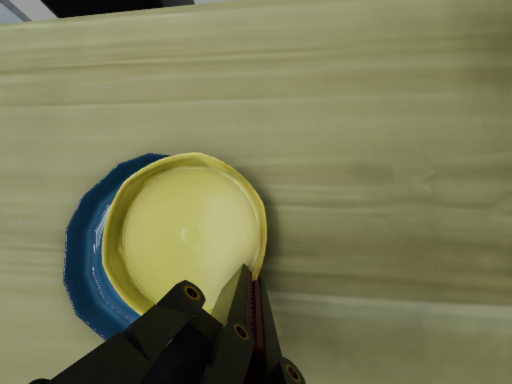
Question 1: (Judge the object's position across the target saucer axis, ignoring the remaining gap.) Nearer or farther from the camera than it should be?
nearer

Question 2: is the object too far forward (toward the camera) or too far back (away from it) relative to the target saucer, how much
too far forward, 28 mm

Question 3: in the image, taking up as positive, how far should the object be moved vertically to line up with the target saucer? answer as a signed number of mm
-7 mm
